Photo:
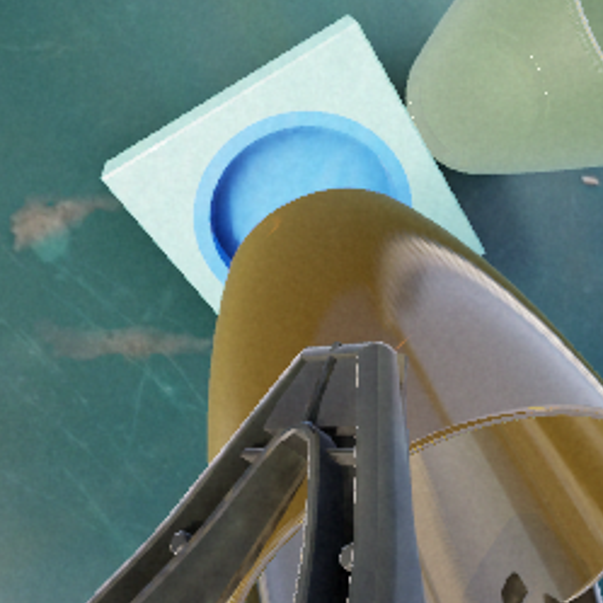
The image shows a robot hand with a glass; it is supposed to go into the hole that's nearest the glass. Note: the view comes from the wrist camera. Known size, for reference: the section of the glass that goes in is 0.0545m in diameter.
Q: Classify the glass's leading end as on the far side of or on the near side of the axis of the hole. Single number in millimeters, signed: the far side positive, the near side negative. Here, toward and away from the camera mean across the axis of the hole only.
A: -10.9
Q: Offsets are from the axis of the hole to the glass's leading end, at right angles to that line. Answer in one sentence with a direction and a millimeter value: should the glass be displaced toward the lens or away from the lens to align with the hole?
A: It should be displaced 10.9 mm away from the lens.
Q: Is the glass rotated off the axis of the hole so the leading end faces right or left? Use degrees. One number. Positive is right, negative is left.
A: -1
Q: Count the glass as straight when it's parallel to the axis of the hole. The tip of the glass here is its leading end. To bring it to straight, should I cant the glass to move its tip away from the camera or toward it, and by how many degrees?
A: Tip away from the camera, 13°
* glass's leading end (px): (331, 273)
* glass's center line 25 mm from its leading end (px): (362, 343)
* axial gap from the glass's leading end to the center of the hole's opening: 61.8 mm
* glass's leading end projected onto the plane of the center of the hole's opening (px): (296, 187)
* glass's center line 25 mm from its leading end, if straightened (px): (352, 325)
